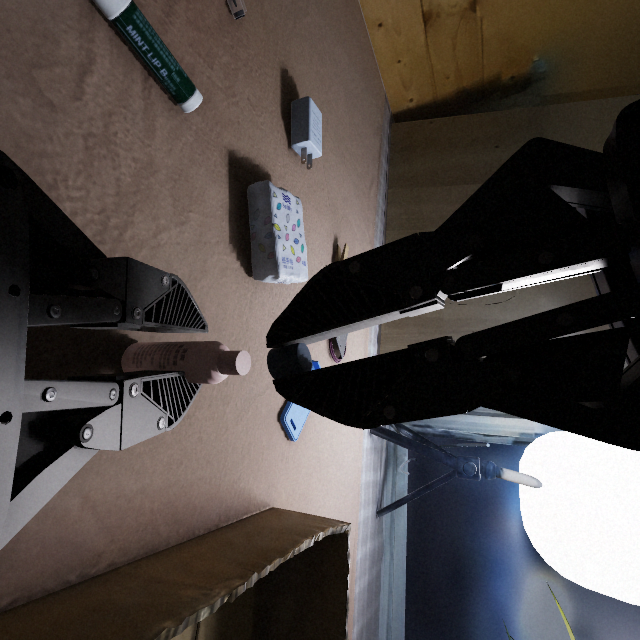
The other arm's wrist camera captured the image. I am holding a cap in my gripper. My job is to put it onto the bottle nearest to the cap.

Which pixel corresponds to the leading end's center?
(275, 364)

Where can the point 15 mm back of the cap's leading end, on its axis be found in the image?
(304, 357)

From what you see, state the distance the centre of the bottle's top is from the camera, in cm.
16.7 cm

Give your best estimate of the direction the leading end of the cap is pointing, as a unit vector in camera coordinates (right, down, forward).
[-0.89, 0.26, 0.37]

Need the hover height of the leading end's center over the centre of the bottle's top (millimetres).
16.2 mm

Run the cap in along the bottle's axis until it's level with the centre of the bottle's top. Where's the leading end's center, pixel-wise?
(246, 364)

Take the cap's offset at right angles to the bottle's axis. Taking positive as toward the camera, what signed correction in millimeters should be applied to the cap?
+1.9 mm

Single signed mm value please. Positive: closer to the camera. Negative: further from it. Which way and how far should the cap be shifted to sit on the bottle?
1.9

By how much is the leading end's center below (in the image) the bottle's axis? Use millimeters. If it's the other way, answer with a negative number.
0.7

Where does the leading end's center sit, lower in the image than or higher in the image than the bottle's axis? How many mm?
lower, 0.7 mm

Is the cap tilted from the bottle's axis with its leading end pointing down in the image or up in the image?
down

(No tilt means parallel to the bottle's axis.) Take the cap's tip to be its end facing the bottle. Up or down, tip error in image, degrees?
Down 13°
